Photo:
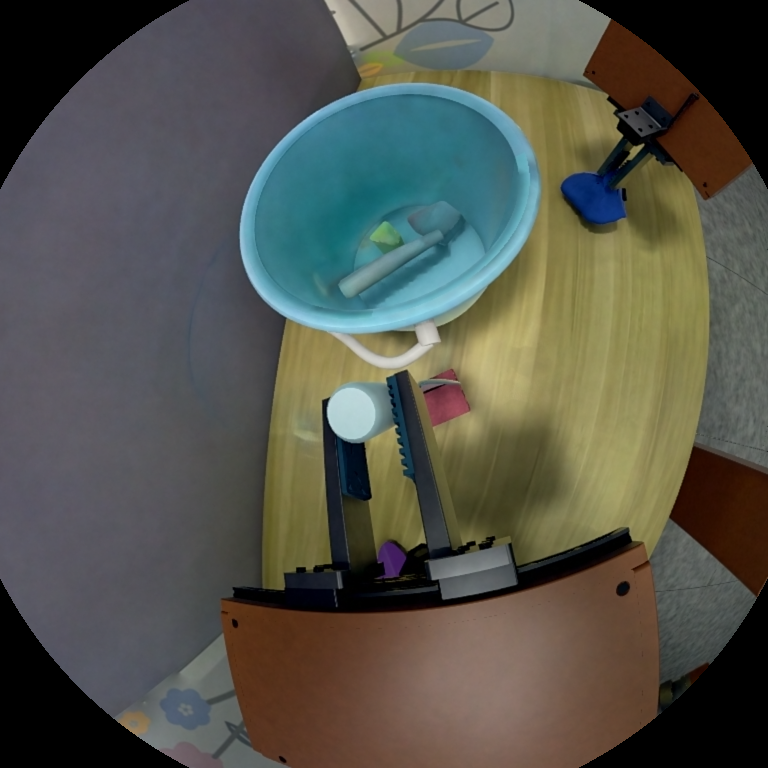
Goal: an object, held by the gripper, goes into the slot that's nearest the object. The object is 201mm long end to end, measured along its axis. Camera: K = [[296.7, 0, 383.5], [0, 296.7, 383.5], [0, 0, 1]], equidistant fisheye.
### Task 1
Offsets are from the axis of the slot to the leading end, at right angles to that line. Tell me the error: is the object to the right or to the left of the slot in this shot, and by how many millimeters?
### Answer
To the right, 2 millimeters
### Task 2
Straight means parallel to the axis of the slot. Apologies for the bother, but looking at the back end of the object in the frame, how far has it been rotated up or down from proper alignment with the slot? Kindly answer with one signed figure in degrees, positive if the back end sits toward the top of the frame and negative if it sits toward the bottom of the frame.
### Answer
+2°
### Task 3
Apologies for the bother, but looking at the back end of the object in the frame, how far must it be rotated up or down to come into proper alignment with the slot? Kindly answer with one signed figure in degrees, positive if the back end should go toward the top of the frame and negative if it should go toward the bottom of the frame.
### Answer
-2°
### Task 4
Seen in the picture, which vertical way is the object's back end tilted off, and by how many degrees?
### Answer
Up, 2°
